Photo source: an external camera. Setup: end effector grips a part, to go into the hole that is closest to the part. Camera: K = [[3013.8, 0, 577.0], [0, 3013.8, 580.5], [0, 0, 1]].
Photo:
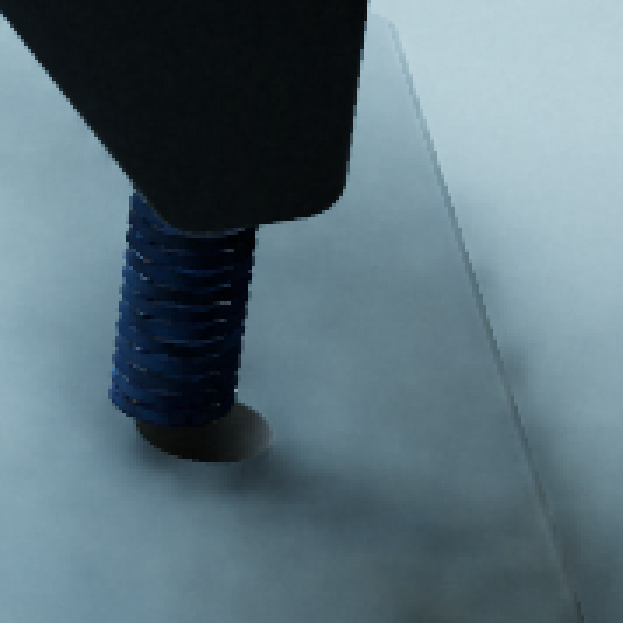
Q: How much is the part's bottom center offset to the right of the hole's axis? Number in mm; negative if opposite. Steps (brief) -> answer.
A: Bottom at x=172, y=397, hole at x=204, y=425
Gap along the axis ≈ 2.3 mm
Pushed straight in, it lands at x=168, y=427
Its miss has a component of 35.3 px to the left
Scale that way ≈ 15.06 px/mm
Offset = 35.3 / 15.06 = 2.3 mm
Answer: -2.3
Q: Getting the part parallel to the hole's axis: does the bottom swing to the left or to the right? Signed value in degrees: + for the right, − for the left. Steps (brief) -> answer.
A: Bottom at x=172, y=397
10 mm back along its center line: x=188, y=264
If it were straight, that would be at x=190, y=264
The difference has a component of 1.9 px to the left
At about 15.63 px/mm, that's 1.9 / 15.63 = 0.1 mm
Its top leans asin(0.1 / 10) = 1° that way, so its bottom points to the right
Answer: -1
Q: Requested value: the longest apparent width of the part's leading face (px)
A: 126 px
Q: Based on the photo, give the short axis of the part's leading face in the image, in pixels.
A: 63 px
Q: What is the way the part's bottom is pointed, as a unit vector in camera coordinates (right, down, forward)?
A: [-0.18, 0.83, 0.53]
